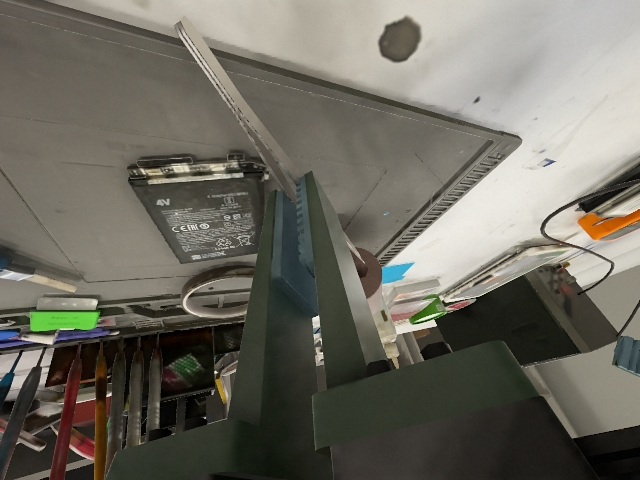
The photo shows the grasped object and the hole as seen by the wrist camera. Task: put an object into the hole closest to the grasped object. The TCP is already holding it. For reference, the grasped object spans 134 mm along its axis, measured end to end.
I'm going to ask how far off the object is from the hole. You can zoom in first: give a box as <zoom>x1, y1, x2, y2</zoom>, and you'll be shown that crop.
<zoom>300, 230, 400, 330</zoom>
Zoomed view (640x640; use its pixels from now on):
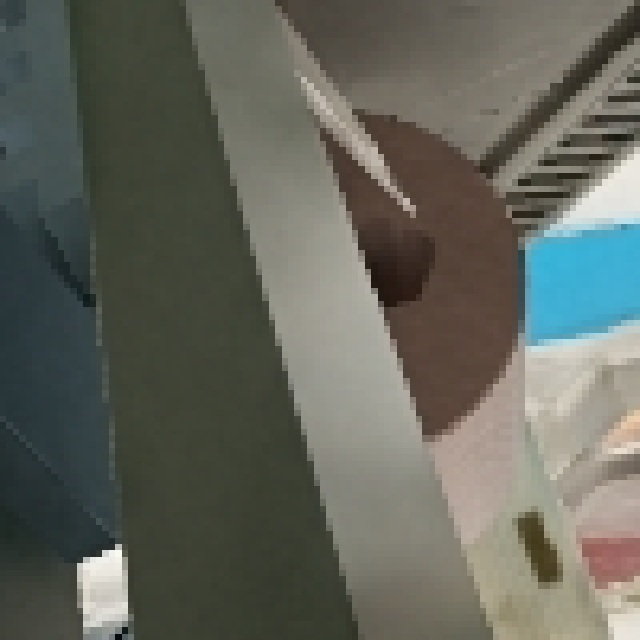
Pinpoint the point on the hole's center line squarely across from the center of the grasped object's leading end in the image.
[321, 241]
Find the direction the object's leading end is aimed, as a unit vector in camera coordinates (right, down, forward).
[0.38, 0.50, 0.78]
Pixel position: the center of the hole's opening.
[331, 278]
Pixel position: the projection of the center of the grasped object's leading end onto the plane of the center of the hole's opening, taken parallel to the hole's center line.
[329, 274]
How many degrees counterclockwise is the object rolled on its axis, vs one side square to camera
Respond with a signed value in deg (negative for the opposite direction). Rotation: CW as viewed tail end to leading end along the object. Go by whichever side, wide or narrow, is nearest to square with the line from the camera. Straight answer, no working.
-21
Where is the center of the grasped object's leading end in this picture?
[320, 236]
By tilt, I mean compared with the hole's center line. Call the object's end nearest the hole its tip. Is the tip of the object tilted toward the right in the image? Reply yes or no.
yes
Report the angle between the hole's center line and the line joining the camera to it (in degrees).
21°
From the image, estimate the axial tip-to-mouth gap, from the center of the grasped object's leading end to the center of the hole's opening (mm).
10 mm
